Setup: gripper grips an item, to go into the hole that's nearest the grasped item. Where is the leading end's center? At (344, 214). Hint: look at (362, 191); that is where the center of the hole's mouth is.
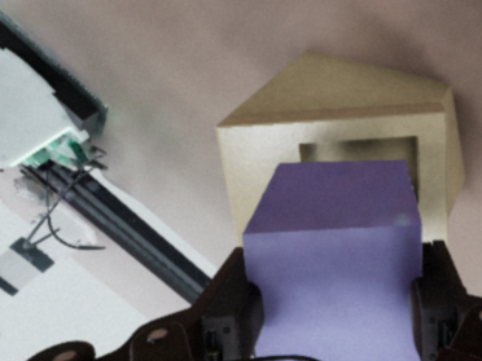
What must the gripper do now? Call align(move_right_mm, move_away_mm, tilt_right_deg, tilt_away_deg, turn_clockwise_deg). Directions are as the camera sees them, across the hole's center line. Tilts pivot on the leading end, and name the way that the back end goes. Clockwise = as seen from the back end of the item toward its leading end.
align(8.4, 1.4, -1, 2, -3)
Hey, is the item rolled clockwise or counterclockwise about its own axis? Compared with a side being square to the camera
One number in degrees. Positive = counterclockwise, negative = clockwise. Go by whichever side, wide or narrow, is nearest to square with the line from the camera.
6
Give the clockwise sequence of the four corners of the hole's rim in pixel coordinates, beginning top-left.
(298, 143), (418, 135), (422, 235), (311, 243)
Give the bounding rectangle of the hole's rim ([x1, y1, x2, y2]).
[298, 135, 422, 243]
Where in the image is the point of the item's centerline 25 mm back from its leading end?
(341, 245)
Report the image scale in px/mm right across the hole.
1.8
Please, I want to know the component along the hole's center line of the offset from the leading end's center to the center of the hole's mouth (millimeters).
26.4
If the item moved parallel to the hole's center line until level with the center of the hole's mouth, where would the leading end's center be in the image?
(347, 188)
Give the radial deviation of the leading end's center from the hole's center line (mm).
8.5
